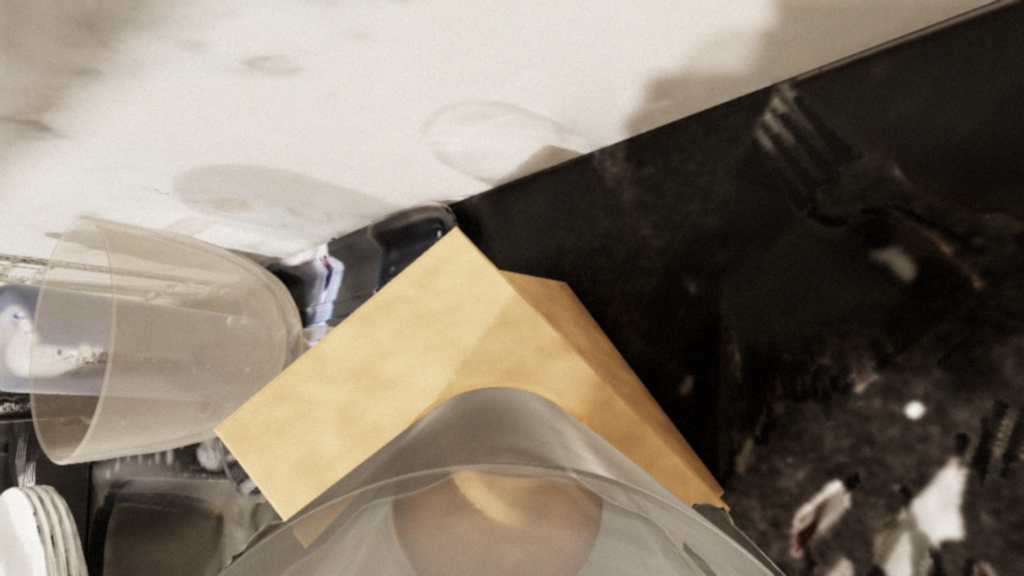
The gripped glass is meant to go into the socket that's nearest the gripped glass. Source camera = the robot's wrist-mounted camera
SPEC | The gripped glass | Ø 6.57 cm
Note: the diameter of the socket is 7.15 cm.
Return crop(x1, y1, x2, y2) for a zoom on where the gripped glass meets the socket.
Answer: crop(220, 96, 700, 576)
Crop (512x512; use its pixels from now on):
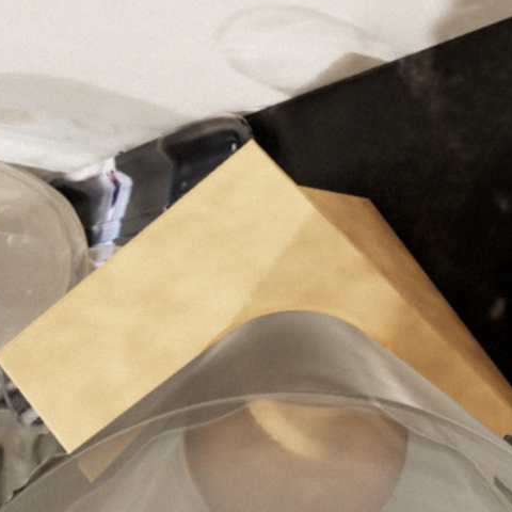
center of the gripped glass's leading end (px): (296, 431)
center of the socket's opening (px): (297, 430)
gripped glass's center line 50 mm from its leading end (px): (296, 482)
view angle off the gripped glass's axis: 11.3°
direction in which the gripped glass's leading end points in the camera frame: [-0.02, 0.13, 0.99]

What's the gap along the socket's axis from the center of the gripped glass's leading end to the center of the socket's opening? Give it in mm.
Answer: Hard to tell when looking along the axis: probably 0 to 20 mm. A look from the side would help.
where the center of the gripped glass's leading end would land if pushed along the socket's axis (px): (296, 430)

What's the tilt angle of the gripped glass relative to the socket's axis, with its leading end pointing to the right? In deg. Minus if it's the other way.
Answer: -0.8

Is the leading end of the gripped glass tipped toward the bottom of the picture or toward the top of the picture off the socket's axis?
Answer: up

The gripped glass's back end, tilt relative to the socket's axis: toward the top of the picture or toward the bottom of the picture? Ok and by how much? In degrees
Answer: down, 9.3°

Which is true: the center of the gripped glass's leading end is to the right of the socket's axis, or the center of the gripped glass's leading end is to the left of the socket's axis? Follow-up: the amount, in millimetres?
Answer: left, 0.4 mm

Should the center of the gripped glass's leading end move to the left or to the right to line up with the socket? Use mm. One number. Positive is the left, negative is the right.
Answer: -0.4
